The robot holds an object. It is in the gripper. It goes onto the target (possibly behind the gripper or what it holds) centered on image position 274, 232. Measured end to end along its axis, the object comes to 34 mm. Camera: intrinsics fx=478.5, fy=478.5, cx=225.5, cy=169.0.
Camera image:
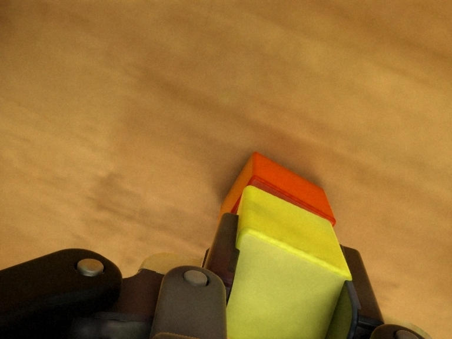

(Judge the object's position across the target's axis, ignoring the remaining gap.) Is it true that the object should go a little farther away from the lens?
Yes
